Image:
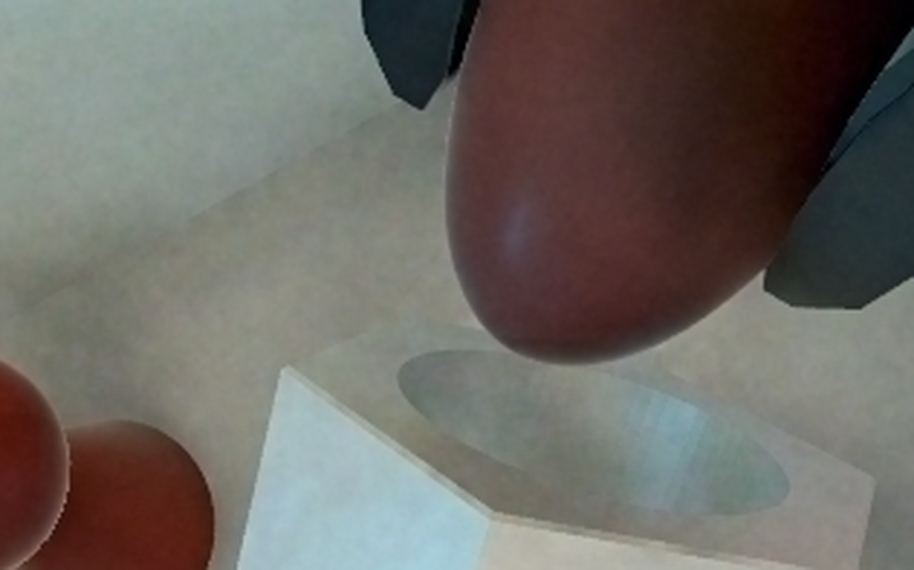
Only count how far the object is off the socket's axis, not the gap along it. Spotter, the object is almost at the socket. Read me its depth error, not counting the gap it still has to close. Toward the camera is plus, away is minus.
+6.5 mm
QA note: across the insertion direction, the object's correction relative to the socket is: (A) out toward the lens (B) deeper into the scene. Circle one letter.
B
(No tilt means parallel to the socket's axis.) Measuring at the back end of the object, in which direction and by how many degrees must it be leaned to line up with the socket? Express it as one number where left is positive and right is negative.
+11°
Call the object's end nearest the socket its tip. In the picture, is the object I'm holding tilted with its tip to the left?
Yes
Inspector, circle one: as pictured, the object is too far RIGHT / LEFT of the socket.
Left
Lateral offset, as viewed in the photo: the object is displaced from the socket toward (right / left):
Left
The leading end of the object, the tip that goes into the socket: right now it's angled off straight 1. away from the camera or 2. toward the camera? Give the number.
2
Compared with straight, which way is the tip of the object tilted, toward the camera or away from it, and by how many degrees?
Toward the camera, 9°
